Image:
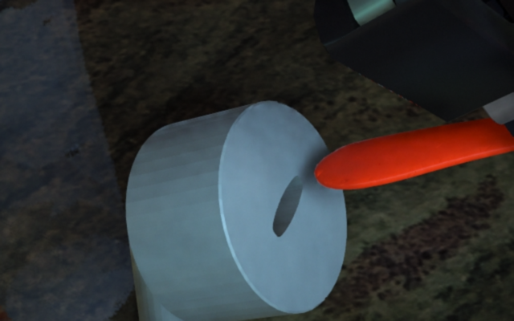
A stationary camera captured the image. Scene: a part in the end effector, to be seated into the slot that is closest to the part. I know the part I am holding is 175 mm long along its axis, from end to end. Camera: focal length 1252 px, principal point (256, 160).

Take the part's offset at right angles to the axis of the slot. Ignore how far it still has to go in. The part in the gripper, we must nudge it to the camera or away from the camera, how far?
To the camera, 6 mm.

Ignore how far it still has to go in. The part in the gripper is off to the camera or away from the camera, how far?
Away from the camera, 6 mm.

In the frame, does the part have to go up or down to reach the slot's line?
It has to go down in the frame.

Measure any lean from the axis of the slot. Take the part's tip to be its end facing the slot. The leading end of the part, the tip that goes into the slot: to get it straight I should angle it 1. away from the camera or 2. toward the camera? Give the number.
1

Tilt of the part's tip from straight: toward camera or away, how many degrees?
Toward, 18°

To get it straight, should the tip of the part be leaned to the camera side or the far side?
Lean it 18° to the far side.
